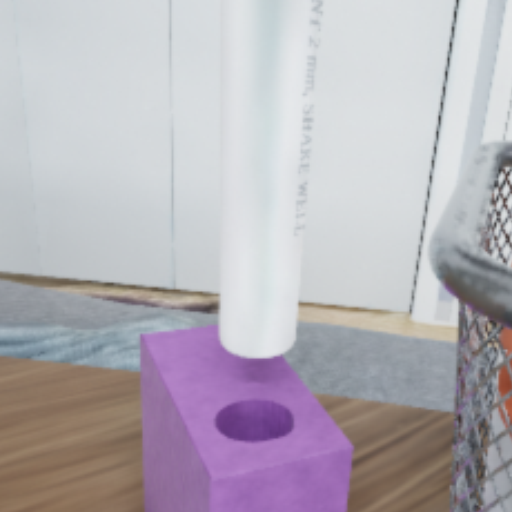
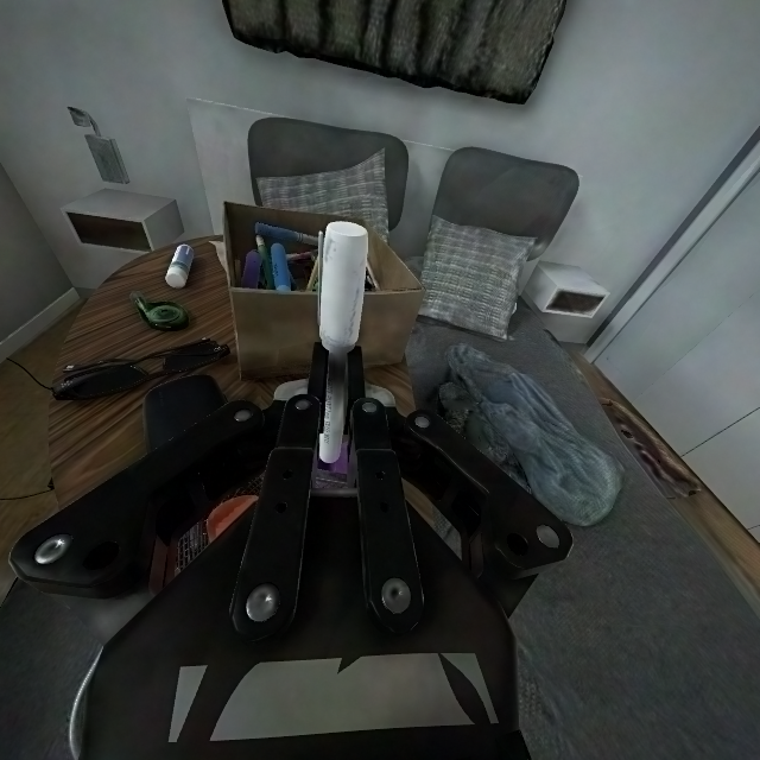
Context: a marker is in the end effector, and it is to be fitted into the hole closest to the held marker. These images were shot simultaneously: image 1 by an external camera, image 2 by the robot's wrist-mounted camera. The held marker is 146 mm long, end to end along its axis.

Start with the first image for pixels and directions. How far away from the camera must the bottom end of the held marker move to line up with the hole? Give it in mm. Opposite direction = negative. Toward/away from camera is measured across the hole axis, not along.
-1.6

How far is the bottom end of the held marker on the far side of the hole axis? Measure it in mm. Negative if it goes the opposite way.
1.6

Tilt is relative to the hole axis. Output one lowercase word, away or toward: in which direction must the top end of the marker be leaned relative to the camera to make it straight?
away

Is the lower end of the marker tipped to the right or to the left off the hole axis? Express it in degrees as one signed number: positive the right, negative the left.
0
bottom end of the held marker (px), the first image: [257, 341]
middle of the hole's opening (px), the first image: [256, 420]
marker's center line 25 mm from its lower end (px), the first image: [262, 218]
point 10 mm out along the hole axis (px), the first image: [258, 376]
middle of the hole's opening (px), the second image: [325, 467]
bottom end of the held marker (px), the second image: [329, 454]
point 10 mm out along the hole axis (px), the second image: [326, 460]
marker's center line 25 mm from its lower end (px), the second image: [331, 433]
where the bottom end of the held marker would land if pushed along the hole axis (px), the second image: [327, 467]
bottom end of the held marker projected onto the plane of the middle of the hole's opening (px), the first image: [254, 415]

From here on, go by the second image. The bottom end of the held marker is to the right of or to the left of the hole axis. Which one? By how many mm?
right, 1.5 mm

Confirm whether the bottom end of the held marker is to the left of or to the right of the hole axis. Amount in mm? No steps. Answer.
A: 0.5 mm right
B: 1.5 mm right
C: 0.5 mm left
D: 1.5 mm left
B
